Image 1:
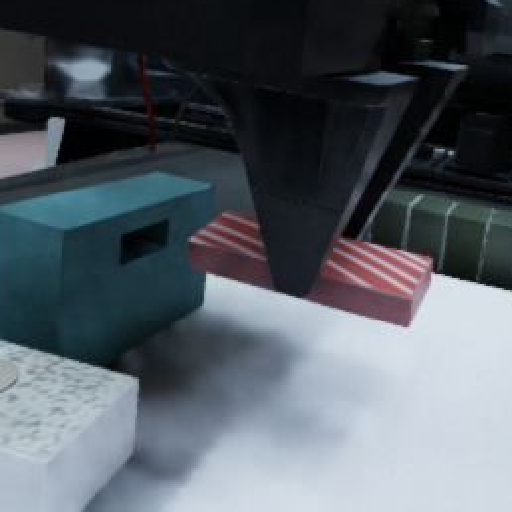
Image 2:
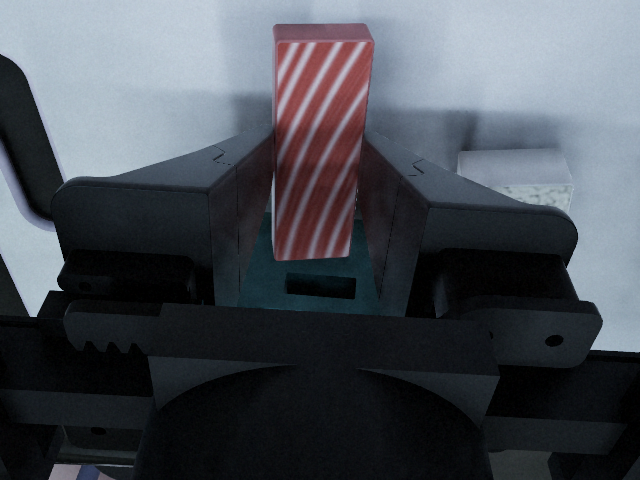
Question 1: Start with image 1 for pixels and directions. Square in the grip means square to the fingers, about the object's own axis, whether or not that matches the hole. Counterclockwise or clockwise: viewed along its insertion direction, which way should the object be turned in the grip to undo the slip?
It should be turned clockwise in the grip.
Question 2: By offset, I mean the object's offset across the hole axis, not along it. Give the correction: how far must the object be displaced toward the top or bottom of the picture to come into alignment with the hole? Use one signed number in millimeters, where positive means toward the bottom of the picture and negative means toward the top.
+6.6 mm
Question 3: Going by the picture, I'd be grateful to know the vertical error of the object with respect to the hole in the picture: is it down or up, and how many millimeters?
Up, 6.6 mm
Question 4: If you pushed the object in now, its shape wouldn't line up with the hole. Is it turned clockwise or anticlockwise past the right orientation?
It's turned anticlockwise past it.
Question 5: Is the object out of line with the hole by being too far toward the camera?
No
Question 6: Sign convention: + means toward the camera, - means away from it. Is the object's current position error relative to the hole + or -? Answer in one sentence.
The error is -.
